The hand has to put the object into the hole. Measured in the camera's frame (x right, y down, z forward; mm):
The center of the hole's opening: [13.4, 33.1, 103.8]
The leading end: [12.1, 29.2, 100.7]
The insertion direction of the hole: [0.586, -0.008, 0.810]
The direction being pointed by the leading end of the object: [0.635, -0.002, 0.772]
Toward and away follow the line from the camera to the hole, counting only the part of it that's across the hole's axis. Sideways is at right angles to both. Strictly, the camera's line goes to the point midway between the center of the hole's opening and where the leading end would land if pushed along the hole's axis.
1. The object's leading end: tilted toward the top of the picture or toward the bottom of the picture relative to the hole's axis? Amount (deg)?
2° down
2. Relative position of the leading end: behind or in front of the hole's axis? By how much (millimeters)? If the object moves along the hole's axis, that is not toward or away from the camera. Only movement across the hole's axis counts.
3 mm in front
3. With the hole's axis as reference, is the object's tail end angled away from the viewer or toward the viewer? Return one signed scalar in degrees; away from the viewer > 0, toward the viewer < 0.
3
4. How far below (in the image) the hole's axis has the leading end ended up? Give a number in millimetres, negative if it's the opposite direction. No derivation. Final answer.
-3
